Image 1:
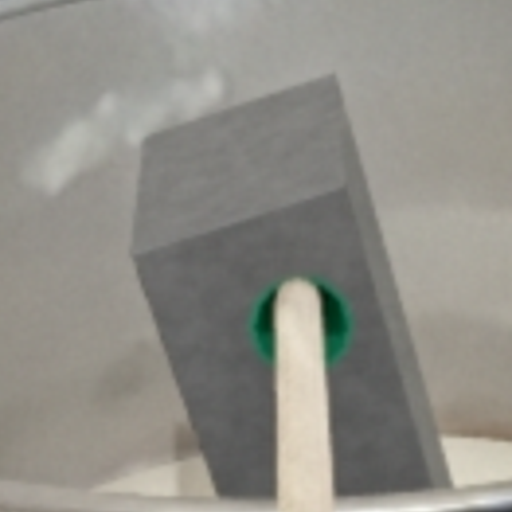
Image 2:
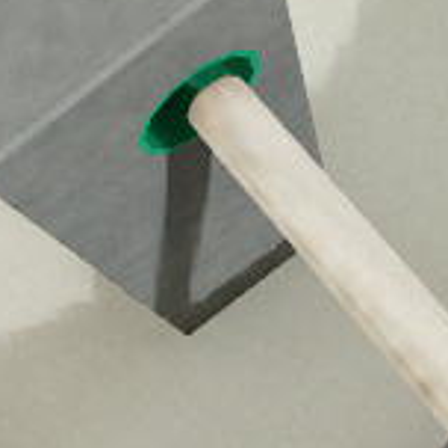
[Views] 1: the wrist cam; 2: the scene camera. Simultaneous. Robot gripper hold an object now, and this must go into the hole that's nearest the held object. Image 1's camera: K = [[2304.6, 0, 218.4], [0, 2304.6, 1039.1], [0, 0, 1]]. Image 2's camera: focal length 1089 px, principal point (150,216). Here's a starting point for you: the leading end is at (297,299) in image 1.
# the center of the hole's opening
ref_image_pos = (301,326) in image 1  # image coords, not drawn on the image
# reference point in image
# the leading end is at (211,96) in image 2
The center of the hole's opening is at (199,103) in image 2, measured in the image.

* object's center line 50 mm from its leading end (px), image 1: (301,452)
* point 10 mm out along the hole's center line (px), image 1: (302,360)
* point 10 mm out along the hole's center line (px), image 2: (275,198)
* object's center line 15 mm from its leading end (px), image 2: (335,240)
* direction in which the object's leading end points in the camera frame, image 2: [-0.57, -0.72, 0.39]
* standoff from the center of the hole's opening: 1.6 mm
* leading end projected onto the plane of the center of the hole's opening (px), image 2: (198,81)
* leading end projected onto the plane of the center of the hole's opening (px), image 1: (297,294)

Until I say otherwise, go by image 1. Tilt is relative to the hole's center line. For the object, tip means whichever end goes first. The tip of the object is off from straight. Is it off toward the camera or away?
away

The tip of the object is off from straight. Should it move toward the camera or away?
toward

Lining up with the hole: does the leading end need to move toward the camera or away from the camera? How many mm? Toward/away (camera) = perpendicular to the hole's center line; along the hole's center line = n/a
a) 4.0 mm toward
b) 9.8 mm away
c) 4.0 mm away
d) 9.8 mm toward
c
